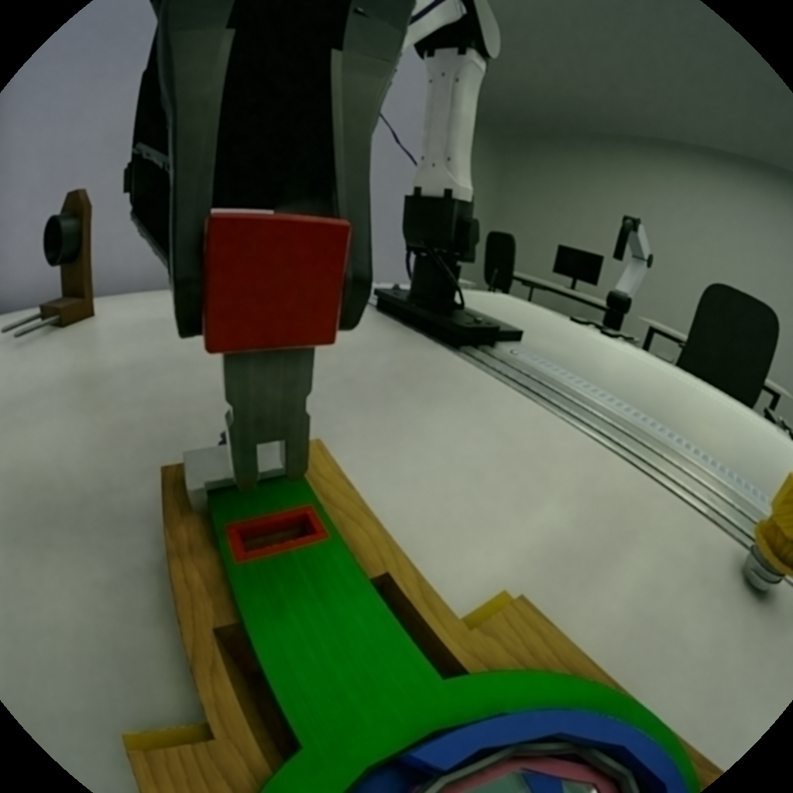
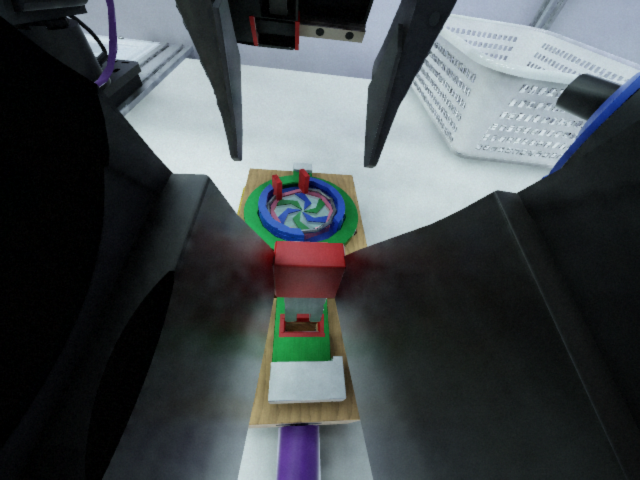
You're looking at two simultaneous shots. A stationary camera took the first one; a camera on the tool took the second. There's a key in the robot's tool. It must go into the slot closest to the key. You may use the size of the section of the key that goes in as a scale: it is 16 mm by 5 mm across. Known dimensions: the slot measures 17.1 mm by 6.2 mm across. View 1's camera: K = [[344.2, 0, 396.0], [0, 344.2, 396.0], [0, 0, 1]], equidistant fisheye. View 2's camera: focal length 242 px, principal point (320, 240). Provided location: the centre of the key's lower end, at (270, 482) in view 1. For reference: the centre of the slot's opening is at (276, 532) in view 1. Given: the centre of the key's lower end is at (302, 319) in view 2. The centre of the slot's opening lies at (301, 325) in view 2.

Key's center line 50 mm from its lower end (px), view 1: (275, 228)
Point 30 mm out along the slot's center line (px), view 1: (267, 424)
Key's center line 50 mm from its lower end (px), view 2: (309, 256)
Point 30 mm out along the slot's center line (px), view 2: (305, 299)
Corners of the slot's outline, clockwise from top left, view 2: (285, 318), (318, 318), (319, 331), (284, 331)
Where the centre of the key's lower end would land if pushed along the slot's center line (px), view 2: (301, 329)
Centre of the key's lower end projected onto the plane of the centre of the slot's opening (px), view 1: (274, 524)

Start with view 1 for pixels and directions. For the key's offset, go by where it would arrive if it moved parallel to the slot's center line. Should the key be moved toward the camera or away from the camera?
toward the camera

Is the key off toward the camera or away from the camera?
away from the camera

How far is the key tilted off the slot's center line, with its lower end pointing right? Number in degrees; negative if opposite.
-1

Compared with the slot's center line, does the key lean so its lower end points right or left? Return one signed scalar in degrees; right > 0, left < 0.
-1

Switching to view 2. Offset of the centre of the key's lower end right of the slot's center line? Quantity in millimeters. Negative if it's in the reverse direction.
-0.1
